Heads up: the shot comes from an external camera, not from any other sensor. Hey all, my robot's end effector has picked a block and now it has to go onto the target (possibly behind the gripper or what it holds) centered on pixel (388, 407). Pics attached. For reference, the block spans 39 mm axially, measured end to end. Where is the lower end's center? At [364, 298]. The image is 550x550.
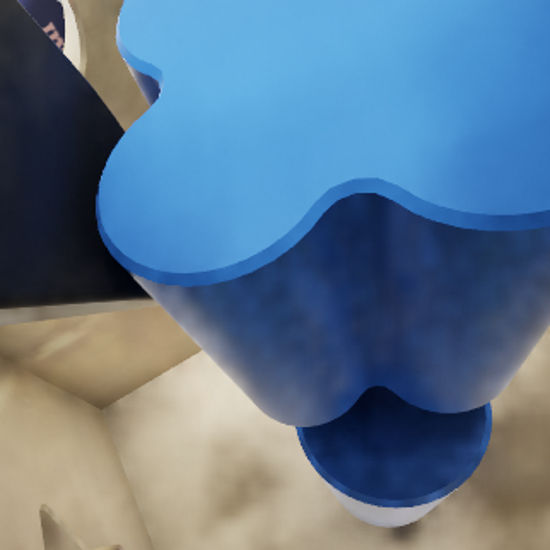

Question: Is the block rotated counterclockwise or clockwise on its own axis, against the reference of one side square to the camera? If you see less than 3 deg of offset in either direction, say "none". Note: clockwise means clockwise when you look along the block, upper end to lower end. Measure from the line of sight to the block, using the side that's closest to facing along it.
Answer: none
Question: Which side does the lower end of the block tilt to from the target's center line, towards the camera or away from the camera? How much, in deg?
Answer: 1 deg away
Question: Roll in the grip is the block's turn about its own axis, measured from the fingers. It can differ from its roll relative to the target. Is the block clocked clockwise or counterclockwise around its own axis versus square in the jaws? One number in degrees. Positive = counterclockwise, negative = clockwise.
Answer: -3
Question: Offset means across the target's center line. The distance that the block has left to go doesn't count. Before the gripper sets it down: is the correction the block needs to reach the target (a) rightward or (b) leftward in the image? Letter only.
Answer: a
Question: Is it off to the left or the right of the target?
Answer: left
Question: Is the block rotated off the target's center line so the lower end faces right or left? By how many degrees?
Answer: 1 deg right
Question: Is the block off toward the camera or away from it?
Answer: away
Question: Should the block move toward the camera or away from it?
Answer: toward
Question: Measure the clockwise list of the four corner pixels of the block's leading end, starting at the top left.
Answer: [241, 220], [473, 173], [533, 406], [246, 433]
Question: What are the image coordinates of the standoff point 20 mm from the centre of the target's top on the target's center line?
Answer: [391, 357]
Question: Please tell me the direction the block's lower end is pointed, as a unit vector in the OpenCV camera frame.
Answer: [0.26, 0.35, 0.90]
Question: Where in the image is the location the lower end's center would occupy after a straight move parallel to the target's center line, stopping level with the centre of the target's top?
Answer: [365, 325]
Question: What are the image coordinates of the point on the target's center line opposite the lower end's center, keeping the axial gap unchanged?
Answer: [389, 388]
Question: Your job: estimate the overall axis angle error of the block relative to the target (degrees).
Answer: 2
